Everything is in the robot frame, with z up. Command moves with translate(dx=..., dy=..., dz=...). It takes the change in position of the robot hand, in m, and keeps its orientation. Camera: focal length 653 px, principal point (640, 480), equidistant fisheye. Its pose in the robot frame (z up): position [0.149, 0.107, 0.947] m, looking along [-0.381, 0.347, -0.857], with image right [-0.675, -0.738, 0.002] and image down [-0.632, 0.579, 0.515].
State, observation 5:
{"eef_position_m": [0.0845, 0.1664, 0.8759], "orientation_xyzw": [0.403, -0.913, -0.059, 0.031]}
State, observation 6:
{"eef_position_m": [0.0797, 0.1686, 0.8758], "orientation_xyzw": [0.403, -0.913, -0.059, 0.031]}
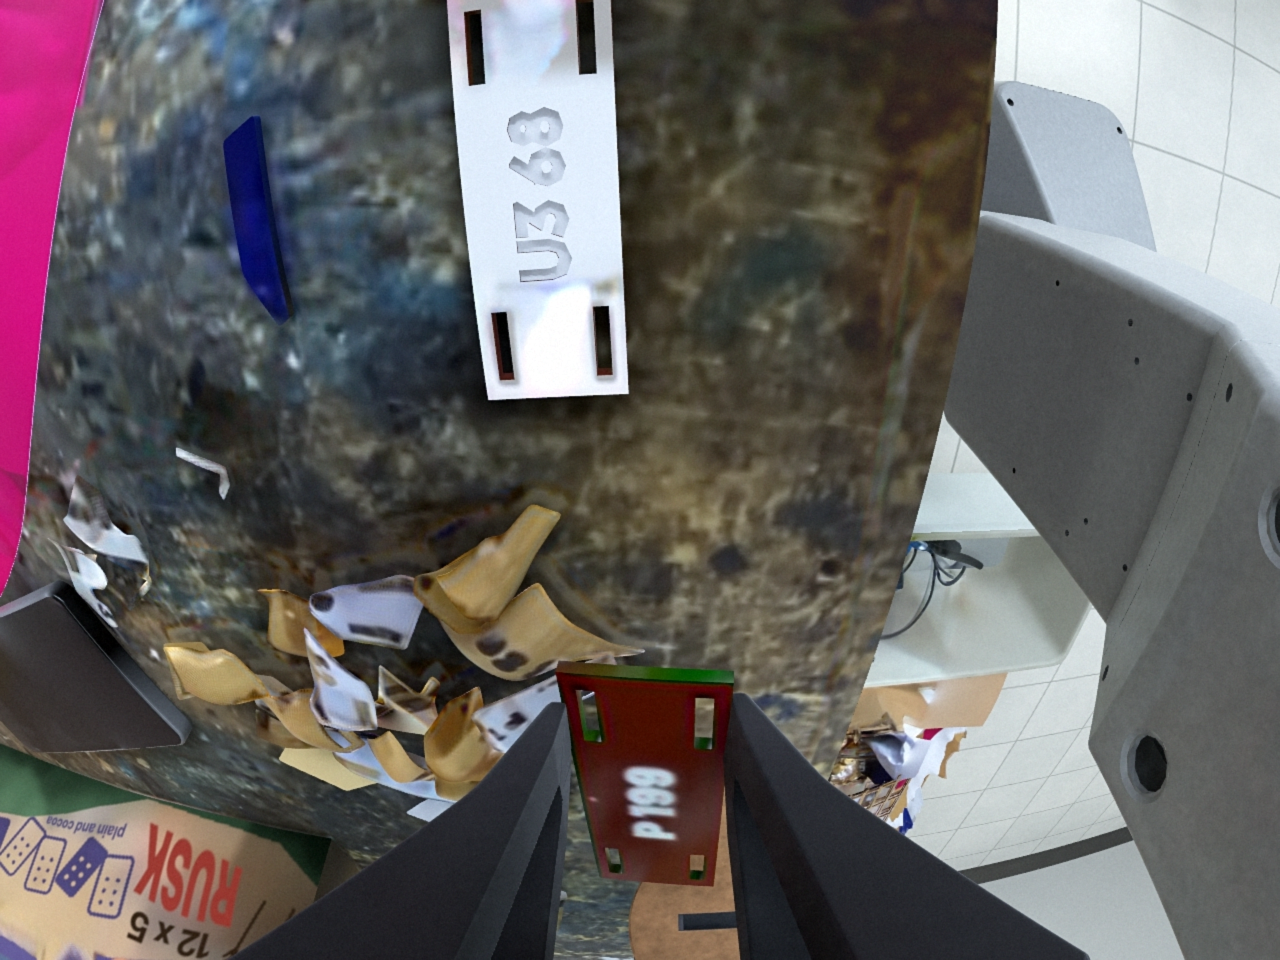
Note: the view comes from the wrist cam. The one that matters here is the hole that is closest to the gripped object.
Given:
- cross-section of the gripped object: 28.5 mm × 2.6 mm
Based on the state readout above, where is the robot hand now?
[0.0797, 0.1686, 0.8758]
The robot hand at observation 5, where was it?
[0.0845, 0.1664, 0.8759]
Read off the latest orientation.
[0.403, -0.913, -0.059, 0.031]
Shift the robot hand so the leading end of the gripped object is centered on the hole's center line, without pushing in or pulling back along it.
translate(dx=-0.0137, dy=-0.0168, dz=0.0045)
